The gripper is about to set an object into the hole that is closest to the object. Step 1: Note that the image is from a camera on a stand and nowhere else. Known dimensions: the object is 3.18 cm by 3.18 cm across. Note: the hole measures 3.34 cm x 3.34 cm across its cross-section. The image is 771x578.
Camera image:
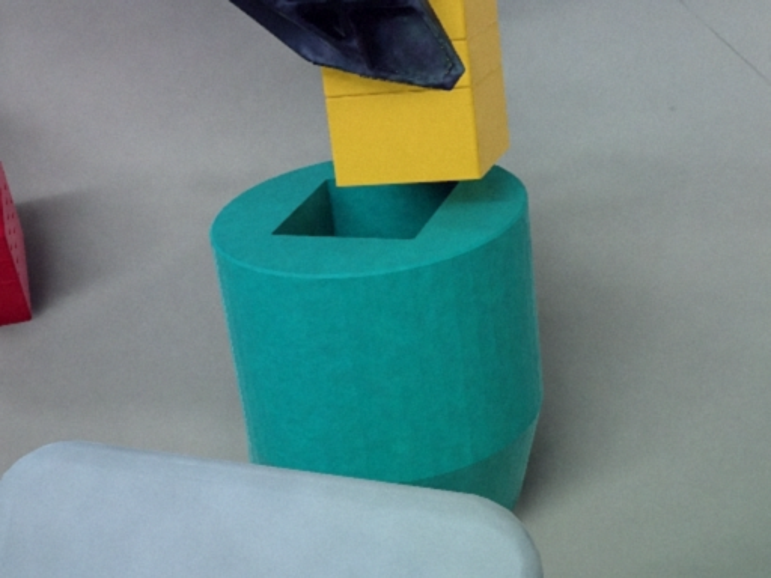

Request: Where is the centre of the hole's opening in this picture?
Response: [367, 207]
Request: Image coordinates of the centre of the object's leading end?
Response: [426, 166]
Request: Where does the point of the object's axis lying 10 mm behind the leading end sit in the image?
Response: [421, 121]
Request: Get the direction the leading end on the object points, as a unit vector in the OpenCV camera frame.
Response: [0.12, 0.95, 0.28]
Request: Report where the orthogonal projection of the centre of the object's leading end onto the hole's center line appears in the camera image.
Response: [362, 172]
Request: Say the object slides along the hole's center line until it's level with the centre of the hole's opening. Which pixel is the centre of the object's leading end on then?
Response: [429, 200]
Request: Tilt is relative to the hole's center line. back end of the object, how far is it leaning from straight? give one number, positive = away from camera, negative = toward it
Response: +8°
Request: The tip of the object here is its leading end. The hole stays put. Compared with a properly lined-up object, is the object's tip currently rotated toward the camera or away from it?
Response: The tip is rotated 8° toward the camera.
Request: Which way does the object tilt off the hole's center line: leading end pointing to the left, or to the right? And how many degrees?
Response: 0°
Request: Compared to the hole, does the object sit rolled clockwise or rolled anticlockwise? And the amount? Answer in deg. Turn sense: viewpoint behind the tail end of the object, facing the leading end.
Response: Anticlockwise, 5°
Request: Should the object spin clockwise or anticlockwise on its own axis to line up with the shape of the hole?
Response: Clockwise
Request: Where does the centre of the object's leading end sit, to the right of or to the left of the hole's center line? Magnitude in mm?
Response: Right, 14.0 mm
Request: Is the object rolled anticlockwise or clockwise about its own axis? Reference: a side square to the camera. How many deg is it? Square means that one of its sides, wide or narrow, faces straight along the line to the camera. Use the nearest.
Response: Clockwise, 16°
